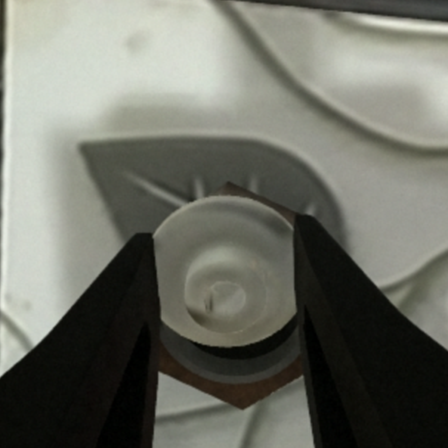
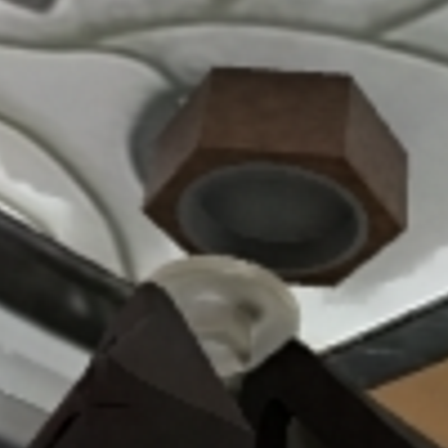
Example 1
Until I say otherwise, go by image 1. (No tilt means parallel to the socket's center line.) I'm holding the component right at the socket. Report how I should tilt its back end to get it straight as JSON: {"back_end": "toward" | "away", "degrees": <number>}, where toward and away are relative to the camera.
{"back_end": "toward", "degrees": 6.1}

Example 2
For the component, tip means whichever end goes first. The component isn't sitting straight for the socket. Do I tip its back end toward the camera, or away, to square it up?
Toward

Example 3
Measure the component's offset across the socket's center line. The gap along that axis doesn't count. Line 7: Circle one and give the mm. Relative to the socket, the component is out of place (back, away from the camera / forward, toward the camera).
Forward, toward the camera, 13.9 mm

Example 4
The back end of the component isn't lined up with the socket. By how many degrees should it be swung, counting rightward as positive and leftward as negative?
-7.1°

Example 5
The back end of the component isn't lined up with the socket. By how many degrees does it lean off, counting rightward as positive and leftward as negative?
+7.1°

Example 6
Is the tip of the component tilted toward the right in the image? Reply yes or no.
no
